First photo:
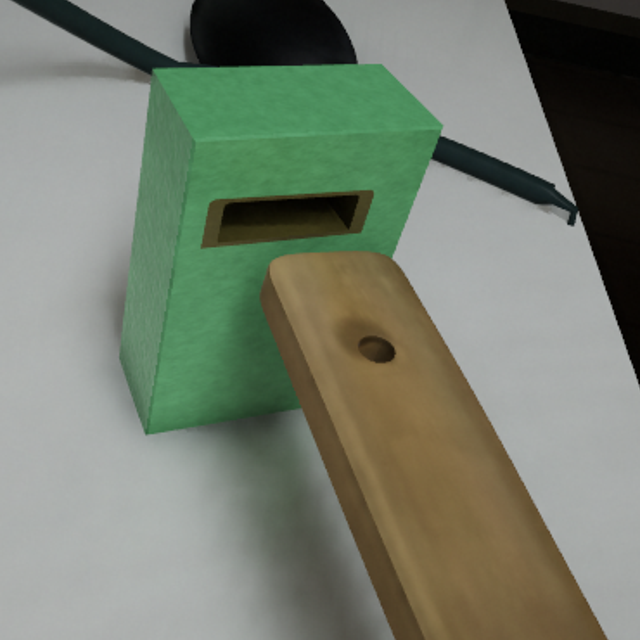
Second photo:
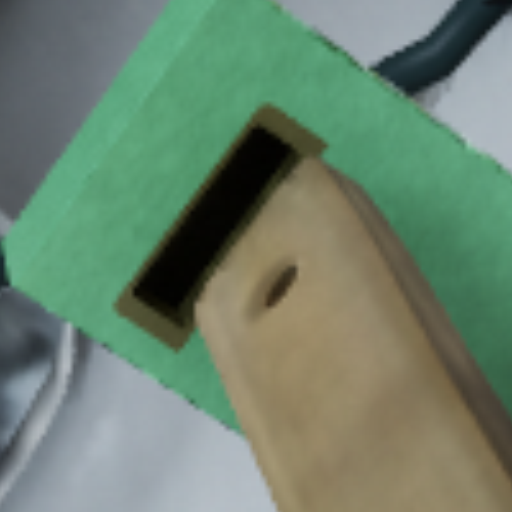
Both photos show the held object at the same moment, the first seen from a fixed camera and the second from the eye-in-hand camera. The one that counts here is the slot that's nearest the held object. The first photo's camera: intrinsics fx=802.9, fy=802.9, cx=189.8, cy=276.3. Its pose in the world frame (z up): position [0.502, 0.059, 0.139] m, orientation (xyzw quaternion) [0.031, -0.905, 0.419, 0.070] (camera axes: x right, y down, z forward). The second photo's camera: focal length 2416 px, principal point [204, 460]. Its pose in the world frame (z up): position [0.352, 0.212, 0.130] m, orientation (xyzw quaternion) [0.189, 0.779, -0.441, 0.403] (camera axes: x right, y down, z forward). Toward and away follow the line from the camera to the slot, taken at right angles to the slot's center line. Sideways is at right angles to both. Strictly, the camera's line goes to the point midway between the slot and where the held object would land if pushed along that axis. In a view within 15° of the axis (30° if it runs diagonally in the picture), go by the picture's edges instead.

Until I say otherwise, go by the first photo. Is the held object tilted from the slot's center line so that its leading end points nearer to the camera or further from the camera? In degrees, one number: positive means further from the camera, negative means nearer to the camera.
-1.0
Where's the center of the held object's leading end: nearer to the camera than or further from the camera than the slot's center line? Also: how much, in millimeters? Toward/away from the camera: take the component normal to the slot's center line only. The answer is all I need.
Further, 4.8 mm
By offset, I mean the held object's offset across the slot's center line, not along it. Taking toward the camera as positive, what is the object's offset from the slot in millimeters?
-4.8 mm
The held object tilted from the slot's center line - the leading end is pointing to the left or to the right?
Right
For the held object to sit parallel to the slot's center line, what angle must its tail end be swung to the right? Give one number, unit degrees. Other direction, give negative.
5.8
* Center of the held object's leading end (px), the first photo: [321, 263]
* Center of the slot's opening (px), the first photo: [289, 217]
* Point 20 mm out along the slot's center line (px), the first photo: [338, 291]
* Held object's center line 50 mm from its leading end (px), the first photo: [447, 524]
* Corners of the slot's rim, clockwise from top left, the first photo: [224, 203], [361, 192], [348, 230], [216, 242]
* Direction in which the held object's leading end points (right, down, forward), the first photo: [-0.23, -0.71, 0.66]
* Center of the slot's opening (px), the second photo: [219, 226]
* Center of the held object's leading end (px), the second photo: [268, 238]
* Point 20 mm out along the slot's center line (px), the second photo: [241, 264]
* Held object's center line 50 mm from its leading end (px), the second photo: [350, 396]
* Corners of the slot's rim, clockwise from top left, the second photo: [253, 119], [309, 159], [185, 331], [129, 294]
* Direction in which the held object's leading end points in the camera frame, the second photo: [-0.15, -0.41, 0.90]
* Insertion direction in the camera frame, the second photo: [-0.13, -0.31, 0.94]
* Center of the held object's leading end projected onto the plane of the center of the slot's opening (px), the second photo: [257, 222]
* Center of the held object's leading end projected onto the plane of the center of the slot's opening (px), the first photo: [301, 231]
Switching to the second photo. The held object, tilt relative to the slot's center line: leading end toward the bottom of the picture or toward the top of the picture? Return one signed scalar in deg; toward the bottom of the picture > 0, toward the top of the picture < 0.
-5.8
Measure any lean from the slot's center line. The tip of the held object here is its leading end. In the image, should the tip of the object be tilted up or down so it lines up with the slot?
down
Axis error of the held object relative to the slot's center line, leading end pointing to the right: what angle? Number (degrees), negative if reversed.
-1.2
